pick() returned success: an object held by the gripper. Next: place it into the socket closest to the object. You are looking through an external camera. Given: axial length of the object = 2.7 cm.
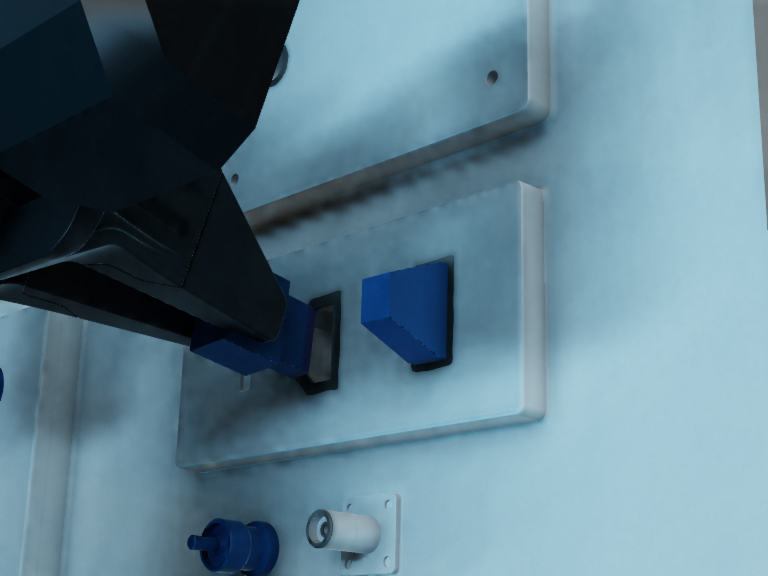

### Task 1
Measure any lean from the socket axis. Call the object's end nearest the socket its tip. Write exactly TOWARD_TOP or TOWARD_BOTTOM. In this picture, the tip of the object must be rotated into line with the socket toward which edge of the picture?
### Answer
TOWARD_TOP
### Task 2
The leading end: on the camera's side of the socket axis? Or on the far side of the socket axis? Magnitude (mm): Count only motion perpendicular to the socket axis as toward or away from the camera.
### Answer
0.0 mm
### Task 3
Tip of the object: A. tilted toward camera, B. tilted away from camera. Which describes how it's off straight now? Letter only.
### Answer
A
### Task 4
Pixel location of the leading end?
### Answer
(301, 344)
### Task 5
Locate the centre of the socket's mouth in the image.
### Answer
(317, 344)
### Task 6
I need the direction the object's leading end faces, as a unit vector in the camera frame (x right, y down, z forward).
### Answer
[0.69, 0.38, 0.61]
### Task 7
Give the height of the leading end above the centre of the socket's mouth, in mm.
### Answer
4.7 mm
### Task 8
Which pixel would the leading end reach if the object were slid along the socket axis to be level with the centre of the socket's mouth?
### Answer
(316, 348)
